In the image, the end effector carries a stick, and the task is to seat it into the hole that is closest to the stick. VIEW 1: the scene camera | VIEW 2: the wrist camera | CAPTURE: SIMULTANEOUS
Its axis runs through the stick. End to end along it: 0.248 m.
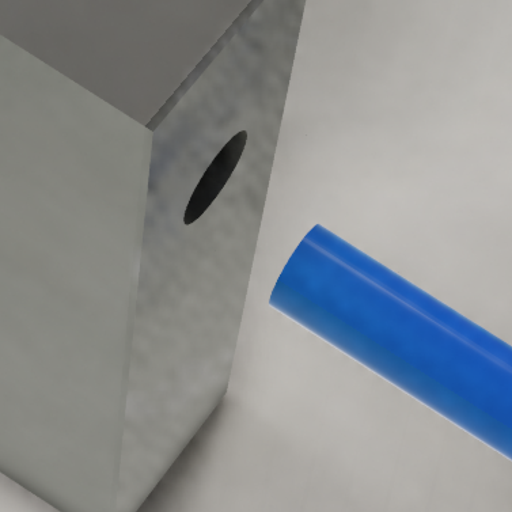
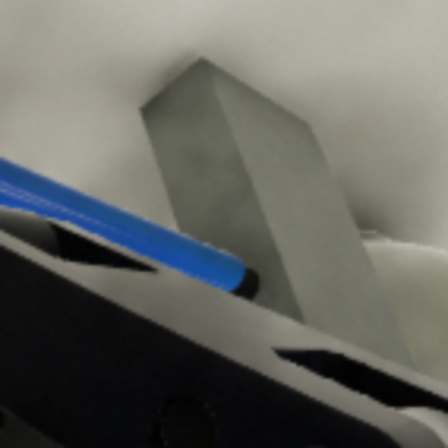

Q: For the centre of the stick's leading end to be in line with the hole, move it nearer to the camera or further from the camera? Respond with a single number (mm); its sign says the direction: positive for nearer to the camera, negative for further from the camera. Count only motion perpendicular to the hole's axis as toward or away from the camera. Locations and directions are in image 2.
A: -3.6

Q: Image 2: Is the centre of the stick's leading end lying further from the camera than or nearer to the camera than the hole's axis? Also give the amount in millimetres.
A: 3.6 mm nearer

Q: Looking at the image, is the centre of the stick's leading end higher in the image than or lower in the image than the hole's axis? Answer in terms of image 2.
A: higher

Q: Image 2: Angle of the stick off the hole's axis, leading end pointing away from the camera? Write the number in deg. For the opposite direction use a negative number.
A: 1

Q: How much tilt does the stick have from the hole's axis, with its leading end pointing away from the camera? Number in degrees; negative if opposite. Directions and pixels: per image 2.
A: 1
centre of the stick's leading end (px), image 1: [293, 263]
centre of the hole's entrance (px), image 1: [215, 177]
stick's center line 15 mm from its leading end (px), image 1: [442, 360]
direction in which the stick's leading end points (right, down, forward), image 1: [-0.83, -0.55, 0.10]
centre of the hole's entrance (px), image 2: [242, 287]
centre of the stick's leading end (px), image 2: [230, 274]
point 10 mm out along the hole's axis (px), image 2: [216, 277]
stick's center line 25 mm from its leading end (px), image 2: [157, 244]
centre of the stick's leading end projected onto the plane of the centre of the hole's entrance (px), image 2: [257, 284]
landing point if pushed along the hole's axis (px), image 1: [192, 199]
